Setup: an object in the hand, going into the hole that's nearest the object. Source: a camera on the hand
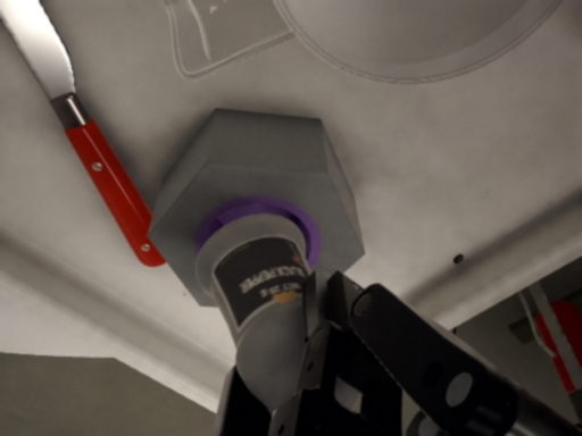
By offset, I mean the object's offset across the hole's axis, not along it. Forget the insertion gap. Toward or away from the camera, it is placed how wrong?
Too much toward the camera
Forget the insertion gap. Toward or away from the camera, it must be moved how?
Away from the camera
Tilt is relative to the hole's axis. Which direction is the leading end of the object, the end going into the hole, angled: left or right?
left
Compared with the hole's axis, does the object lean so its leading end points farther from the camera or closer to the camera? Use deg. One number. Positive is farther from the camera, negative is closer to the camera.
-1
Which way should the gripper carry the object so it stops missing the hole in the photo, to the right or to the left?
It should carry it to the right.
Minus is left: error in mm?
-3.0 mm
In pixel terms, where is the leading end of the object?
(250, 257)
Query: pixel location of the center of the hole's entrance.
(258, 246)
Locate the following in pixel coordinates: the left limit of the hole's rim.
(204, 244)
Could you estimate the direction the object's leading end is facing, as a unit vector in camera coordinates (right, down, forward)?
[-0.35, -0.61, 0.70]
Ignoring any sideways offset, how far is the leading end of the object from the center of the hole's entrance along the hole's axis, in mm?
19.8 mm
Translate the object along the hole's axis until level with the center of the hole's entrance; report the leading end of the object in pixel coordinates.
(251, 225)
